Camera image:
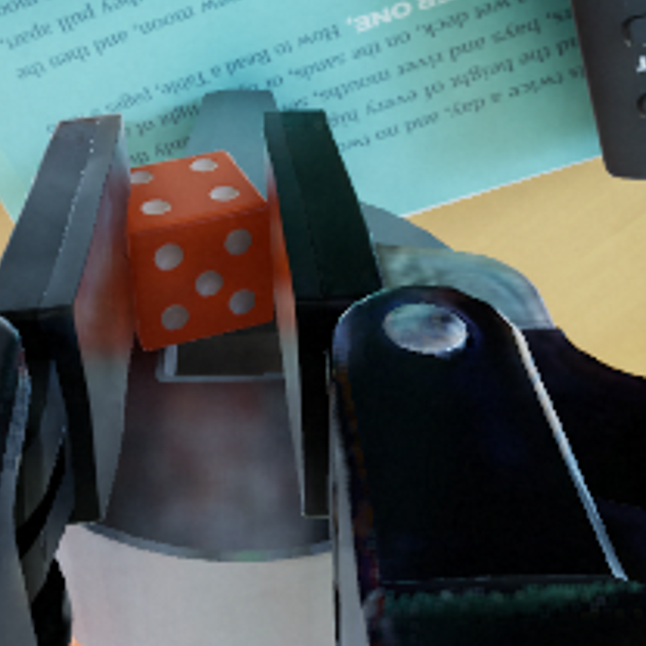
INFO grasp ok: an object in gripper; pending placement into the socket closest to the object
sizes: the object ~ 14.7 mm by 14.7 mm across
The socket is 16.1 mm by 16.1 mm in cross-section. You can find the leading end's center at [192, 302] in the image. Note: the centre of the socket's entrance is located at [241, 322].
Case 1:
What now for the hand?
Tilt the object's tail end 5 degrees nearer to the camera, pivoting on its leading end. Roll it 19 degrees clockwise, as seen from its tail end. Shift the object 0.0053 m to the right and 0.0028 m nearer to the camera. Then guide it straight in.

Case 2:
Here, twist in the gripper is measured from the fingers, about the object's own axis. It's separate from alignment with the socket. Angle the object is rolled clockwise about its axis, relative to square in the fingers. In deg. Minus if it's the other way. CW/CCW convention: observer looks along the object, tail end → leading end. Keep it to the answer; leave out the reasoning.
-17

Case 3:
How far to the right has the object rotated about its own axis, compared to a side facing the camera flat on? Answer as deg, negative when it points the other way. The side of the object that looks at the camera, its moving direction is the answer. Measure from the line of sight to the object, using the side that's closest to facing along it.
+13

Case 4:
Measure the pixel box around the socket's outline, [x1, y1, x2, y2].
[163, 275, 320, 376]

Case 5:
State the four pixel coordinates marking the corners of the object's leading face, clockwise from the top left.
[115, 282], [233, 256], [276, 323], [143, 355]

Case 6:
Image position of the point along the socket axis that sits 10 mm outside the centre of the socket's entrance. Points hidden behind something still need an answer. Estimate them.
[237, 249]

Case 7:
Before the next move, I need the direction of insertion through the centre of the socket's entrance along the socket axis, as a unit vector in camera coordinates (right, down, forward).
[0.06, 0.86, 0.50]

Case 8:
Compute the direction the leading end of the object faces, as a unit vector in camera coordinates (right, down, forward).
[0.07, 0.90, 0.42]

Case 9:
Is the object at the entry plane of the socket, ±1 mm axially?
yes

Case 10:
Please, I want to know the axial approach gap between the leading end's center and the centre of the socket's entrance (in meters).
0.0010 m

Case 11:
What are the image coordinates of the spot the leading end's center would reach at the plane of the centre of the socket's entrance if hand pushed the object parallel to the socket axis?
[192, 308]

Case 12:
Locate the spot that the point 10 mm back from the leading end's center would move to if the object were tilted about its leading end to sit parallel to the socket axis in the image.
[186, 229]
